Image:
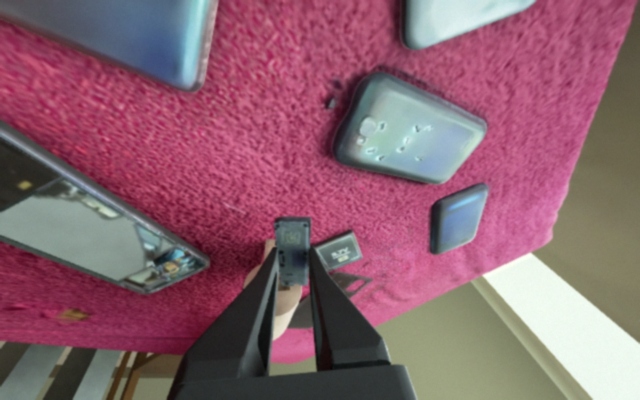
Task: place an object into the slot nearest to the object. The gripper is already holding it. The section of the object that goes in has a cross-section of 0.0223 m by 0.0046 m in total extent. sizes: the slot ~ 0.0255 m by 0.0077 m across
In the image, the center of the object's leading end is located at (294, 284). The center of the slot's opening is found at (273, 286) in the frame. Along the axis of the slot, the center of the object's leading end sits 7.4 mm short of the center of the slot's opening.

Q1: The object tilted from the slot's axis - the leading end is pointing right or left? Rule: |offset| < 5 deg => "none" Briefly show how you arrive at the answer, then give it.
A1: Leading end at (294, 284)
50 mm back along its center line: (292, 238)
If it were straight, that would be at (311, 241)
The difference has a component of 19.1 px left
At about 1.58 px/mm, that's 19.1 / 1.58 = 12.1 mm
Its back end leans asin(12.1 / 50) = 14° that way, so its leading end points right
Answer: Right
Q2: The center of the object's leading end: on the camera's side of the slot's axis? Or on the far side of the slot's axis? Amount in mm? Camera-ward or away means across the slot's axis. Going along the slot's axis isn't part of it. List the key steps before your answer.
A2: Leading end at (294, 284), slot at (273, 286)
Gap along the axis ≈ 7.4 mm
Pushed straight in, it lands at (292, 289)
Its miss has a component of 3.7 px away from the camera
Scale that way ≈ 1.21 px/mm
Offset = 3.7 / 1.21 = 3.1 mm
Answer: Far side, 3.1 mm
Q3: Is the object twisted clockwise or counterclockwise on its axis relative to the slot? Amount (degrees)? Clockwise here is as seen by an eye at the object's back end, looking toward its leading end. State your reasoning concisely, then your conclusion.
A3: Across its leading end, its midline runs from (282, 283) to (306, 284)
Matched to the slot, that would run from (282, 286) to (306, 281)
So it's rolled about 14° clockwise
Answer: Clockwise, 14 deg
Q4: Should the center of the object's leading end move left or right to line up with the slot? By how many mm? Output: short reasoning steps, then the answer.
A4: Leading end at (294, 284), slot at (273, 286)
Gap along the axis ≈ 7.4 mm
Pushed straight in, it lands at (292, 289)
Its miss has a component of 18.7 px right
Scale that way ≈ 1.27 px/mm
Offset = 18.7 / 1.27 = 14.7 mm
Answer: Left, 14.7 mm
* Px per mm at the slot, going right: 1.3
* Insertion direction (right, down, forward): [-0.29, 0.77, 0.57]
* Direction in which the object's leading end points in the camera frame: [-0.05, 0.82, 0.58]
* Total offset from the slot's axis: 15.0 mm
